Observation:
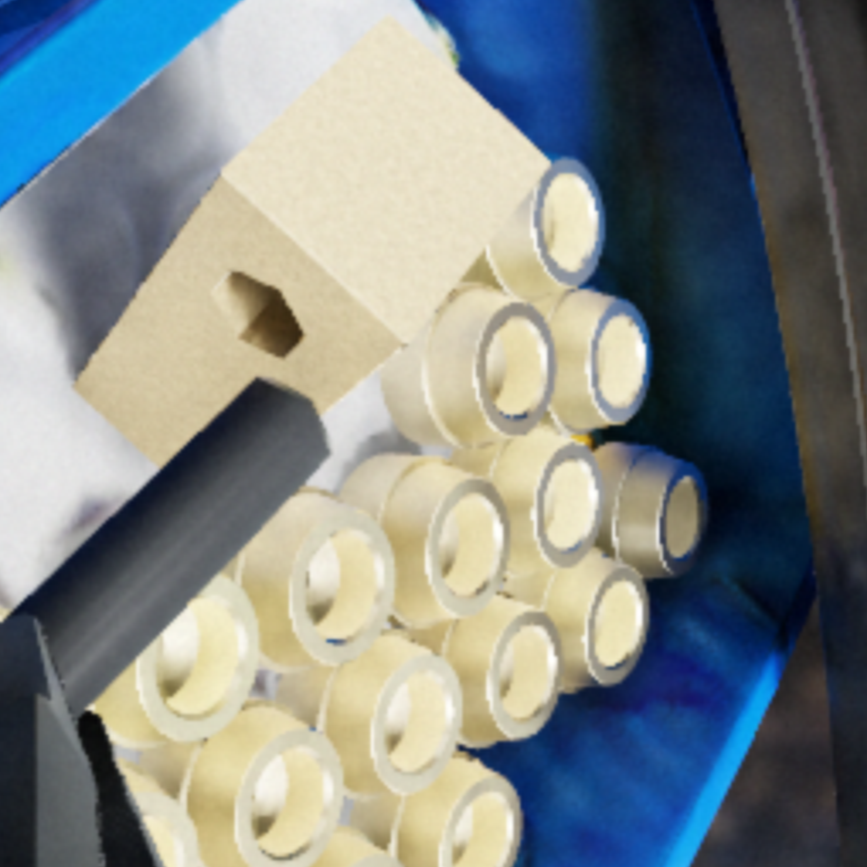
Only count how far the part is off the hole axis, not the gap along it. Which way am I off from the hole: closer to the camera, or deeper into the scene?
Closer to the camera.
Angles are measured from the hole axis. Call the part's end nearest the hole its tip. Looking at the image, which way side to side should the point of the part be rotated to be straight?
Left
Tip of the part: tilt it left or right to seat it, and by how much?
Left by 4°
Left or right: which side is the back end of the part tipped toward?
Left
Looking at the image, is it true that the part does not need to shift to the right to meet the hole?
Yes
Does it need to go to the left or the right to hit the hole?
left
